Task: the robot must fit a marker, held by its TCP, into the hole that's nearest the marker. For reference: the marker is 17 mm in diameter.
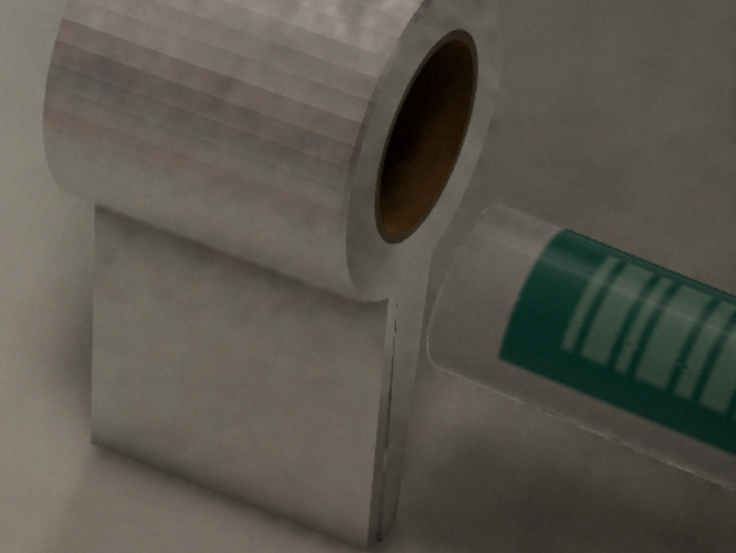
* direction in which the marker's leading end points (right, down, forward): [-0.86, -0.35, 0.36]

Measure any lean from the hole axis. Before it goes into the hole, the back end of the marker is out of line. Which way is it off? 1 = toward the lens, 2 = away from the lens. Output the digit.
2

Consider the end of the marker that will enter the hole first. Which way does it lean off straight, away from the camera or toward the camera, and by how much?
Toward the camera, 3.4°
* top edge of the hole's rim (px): (461, 40)
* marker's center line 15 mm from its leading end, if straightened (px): (607, 335)

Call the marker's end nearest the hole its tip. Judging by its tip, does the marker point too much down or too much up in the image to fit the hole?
up

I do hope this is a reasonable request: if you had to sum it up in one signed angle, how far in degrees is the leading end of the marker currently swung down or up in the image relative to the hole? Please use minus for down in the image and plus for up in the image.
+2.1°
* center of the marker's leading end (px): (464, 283)
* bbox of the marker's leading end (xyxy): [424, 200, 503, 365]
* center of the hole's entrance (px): (427, 137)
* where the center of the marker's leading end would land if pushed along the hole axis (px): (389, 255)
